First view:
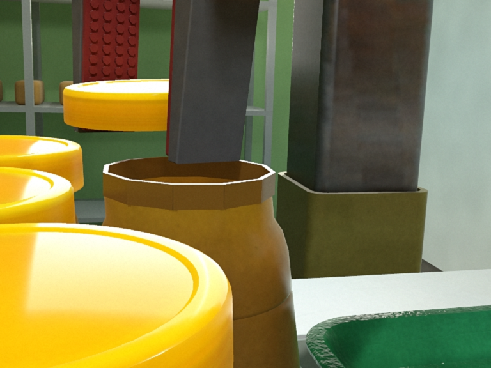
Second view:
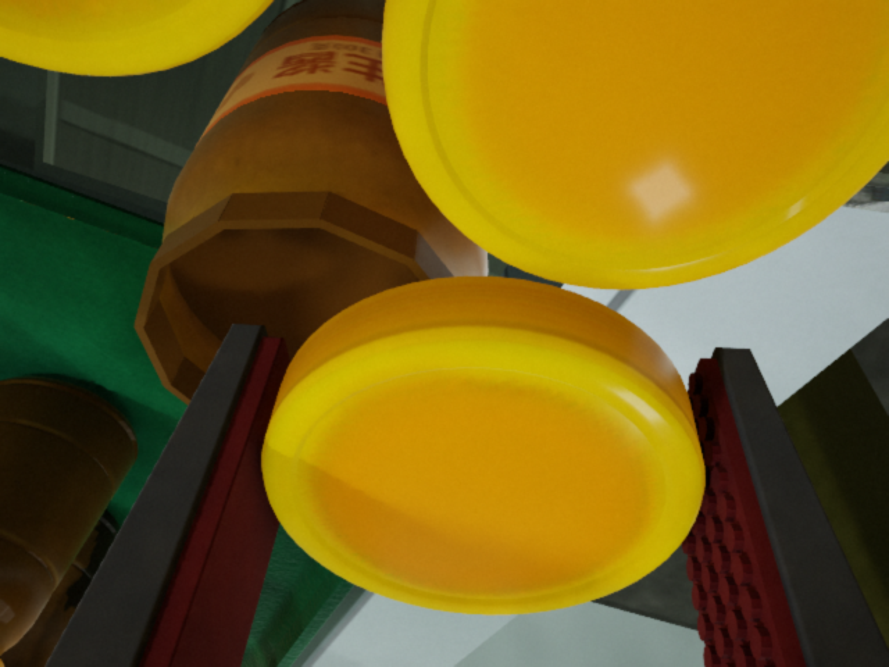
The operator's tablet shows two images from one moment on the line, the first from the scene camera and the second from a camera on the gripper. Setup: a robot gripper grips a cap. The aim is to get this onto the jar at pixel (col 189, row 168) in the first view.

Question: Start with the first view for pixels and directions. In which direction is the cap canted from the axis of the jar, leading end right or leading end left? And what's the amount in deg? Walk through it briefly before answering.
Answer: Leading end at (154, 117)
10 mm back along its center line: (153, 87)
If it were straight, that would be at (154, 87)
The difference has a component of 1.2 px left
At about 3.01 px/mm, that's 1.2 / 3.01 = 0.4 mm
Its rear end leans asin(0.4 / 10) = 2° that way, so its leading end points right
So: Right, 2°

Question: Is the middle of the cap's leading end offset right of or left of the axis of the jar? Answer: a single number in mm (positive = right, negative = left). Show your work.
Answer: Leading end at (154, 117), jar at (189, 168)
Gap along the axis ≈ 13.2 mm
Pushed straight on, it lands at (154, 156)
Its miss has a component of 35.2 px left
Scale that way ≈ 3.1 px/mm
Offset = 35.2 / 3.1 = 11.4 mm
So: -11.4

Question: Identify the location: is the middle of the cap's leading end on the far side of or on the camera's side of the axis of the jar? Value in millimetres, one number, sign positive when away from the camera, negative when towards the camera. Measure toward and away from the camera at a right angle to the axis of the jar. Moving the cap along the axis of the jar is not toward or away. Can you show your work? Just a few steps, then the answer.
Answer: The first view: leading end at (154, 117), jar at (189, 168)
The second view: leading end at (480, 444), jar at (305, 357)
Let g be the gap along the axis, d the offset away from the first view's camera, and s the offset to the right in the first view
s ≈ -11.3 mm
In the first view it looks 17.1 mm out along the axis: 0.99 g + 0.16 d + 0.01 s = 17.1
In the second view it looks 27.2 mm across the axis (right is positive): 0.98 d - 0.22 s = 27.2
Solving: g = 13.3 mm, d = 25.2 mm
So: 25.2

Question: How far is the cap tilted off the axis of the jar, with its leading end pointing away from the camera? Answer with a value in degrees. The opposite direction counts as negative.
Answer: 3
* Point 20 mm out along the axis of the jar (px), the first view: (190, 102)
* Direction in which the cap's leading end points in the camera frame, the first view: [0.00, 0.97, 0.24]
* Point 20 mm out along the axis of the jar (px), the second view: (277, 461)
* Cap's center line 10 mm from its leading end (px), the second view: (477, 501)
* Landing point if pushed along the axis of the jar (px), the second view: (480, 377)
